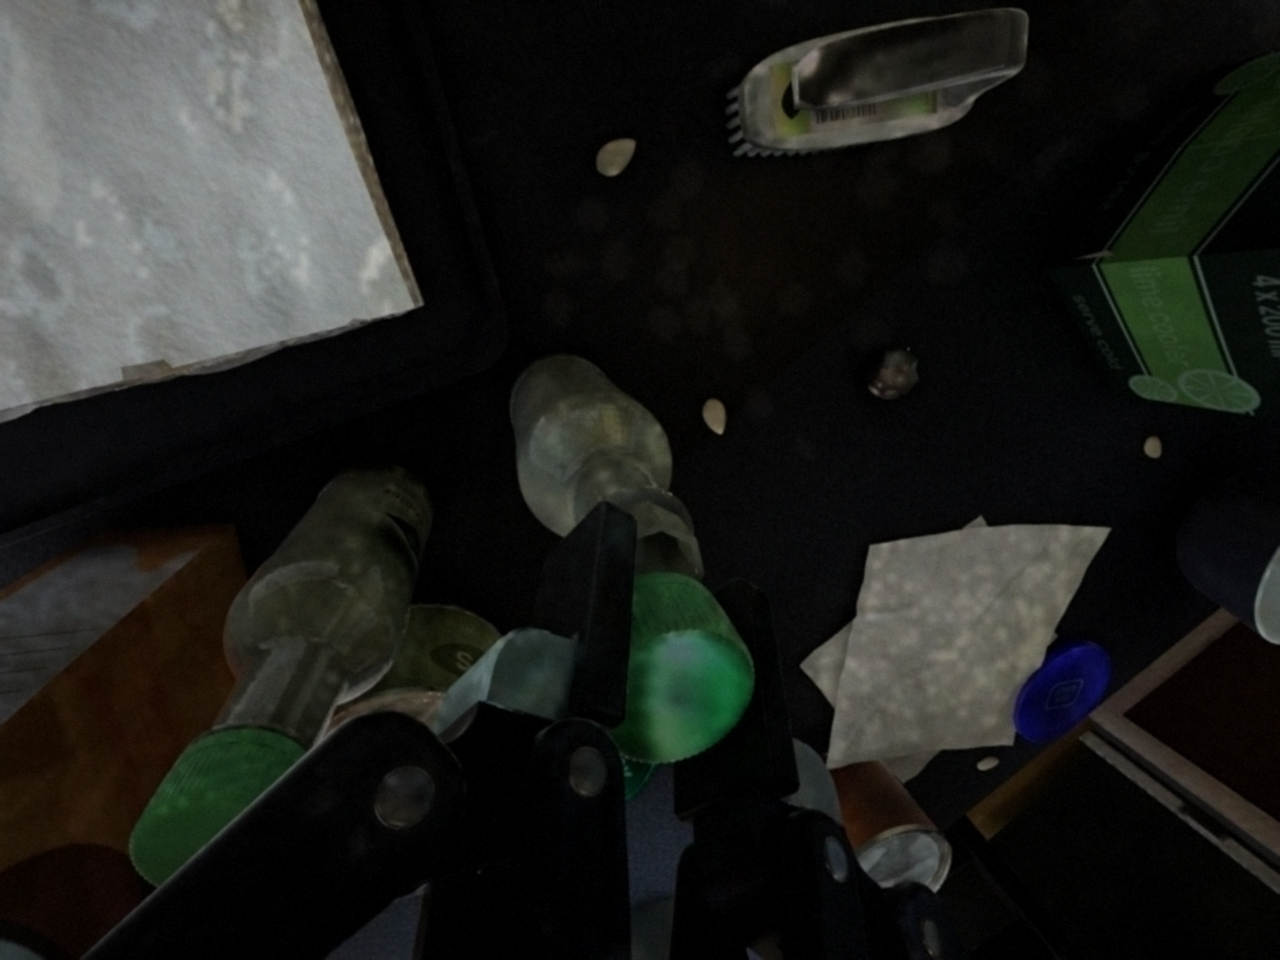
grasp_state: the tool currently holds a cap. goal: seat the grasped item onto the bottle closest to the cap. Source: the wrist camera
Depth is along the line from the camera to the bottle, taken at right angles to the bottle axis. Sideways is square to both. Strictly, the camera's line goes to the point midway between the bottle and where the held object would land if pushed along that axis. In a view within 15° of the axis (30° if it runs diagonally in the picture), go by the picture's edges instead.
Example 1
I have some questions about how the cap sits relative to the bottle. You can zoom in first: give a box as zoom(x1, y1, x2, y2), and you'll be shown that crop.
zoom(520, 500, 800, 780)
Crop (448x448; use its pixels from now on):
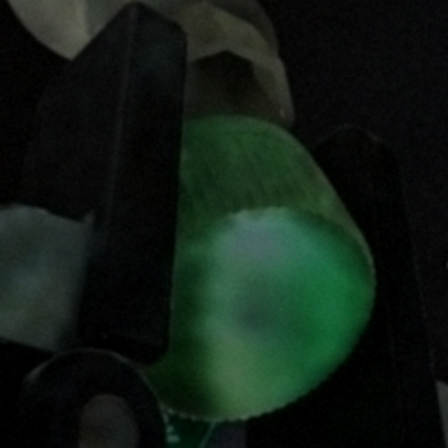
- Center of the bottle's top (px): (214, 117)
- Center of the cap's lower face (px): (209, 219)
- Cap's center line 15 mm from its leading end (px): (250, 316)
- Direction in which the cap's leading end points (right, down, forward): [-0.24, -0.35, 0.91]
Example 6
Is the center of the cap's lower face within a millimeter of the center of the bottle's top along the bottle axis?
No
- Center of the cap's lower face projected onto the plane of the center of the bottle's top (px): (180, 154)
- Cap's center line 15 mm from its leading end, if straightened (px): (250, 313)
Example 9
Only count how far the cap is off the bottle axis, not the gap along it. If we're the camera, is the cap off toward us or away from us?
away from us
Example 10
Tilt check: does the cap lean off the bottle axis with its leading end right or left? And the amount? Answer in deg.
Right, 1°
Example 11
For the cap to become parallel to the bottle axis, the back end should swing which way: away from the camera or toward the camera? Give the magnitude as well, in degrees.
Toward, 1°
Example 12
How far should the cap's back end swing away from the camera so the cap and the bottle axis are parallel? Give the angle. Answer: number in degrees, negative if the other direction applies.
-1
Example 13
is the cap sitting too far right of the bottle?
no
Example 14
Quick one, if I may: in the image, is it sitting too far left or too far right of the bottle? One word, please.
left
